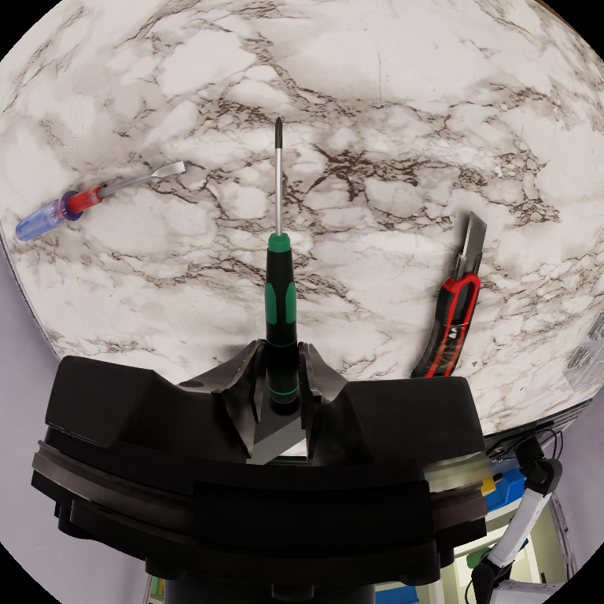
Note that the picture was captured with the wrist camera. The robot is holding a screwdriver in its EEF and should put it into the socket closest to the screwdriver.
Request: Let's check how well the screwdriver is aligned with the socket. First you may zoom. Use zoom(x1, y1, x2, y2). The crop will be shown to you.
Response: zoom(220, 300, 350, 430)
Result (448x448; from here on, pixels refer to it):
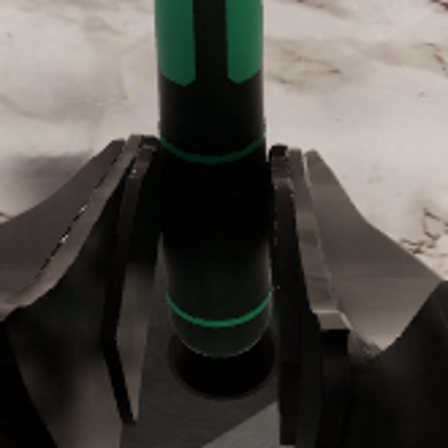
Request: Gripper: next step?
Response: Swing the screwdriver's back end 3° towards the camera, pivoting on its leading end. Move the screwdriver 1.7 mm away from the camera. Then push it straight in.
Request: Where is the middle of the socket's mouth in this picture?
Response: (223,353)
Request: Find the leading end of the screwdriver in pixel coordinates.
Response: (220,325)
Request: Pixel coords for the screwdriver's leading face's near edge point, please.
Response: (222,360)
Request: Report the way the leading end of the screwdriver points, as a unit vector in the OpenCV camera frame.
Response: [-0.02, 0.85, 0.52]
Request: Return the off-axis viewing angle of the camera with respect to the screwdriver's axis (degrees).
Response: 39
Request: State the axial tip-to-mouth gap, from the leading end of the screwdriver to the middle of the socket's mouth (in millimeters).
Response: 12.1
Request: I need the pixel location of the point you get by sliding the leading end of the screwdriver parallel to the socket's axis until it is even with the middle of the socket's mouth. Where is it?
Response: (222,360)
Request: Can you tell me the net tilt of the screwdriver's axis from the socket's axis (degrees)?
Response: 3
